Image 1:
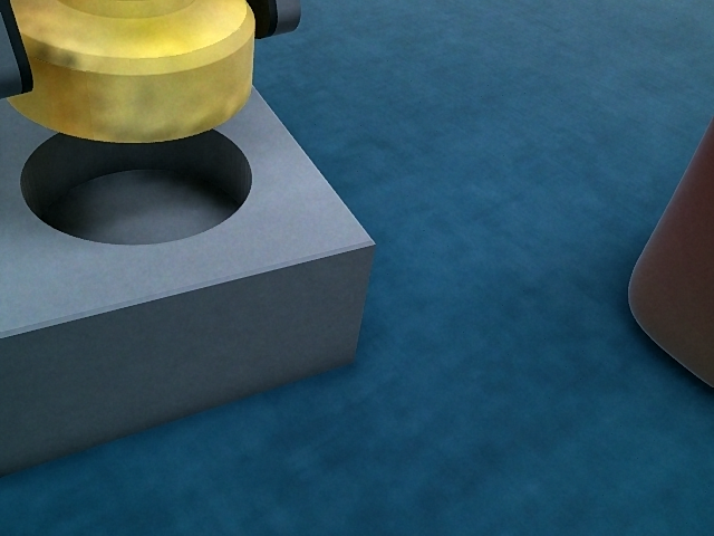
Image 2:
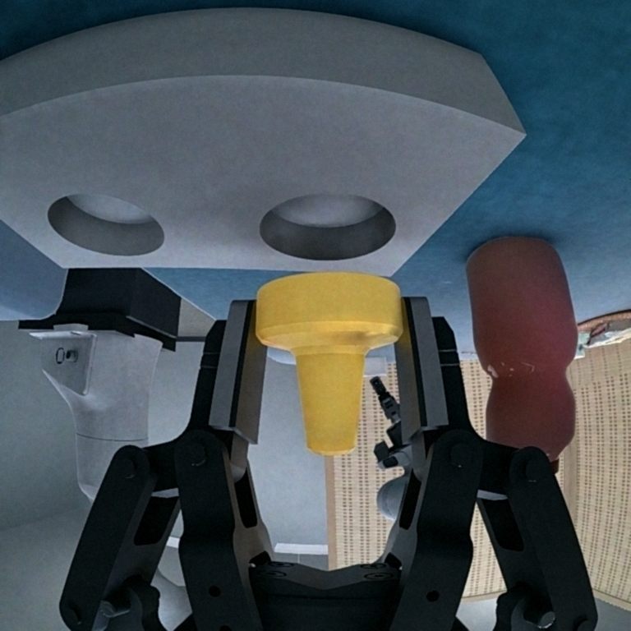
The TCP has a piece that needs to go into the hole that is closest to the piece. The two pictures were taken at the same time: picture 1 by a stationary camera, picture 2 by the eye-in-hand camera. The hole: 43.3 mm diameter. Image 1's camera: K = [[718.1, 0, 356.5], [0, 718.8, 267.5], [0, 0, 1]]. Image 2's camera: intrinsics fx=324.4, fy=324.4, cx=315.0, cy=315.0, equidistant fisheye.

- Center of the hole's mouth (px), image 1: (140, 172)
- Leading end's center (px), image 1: (131, 77)
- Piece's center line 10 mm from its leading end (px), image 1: (128, 24)
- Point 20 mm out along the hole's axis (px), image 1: (132, 78)
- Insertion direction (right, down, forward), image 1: [-0.12, 0.74, 0.67]
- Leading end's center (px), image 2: (328, 294)
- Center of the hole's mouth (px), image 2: (328, 232)
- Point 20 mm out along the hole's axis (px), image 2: (329, 292)
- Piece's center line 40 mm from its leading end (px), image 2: (330, 432)
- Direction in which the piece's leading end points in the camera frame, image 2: [-0.01, -0.98, 0.19]
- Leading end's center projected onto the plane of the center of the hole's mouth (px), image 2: (327, 233)
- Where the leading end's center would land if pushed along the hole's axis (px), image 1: (140, 173)
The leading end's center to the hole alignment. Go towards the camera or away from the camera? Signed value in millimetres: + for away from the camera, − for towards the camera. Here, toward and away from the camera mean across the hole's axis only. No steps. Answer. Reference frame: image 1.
0
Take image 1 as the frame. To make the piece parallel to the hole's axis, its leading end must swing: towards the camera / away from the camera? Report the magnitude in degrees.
Towards, 3°
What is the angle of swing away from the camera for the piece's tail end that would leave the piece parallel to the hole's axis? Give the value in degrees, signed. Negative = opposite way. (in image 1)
3
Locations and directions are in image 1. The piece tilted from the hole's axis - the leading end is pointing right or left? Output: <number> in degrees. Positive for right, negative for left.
-1
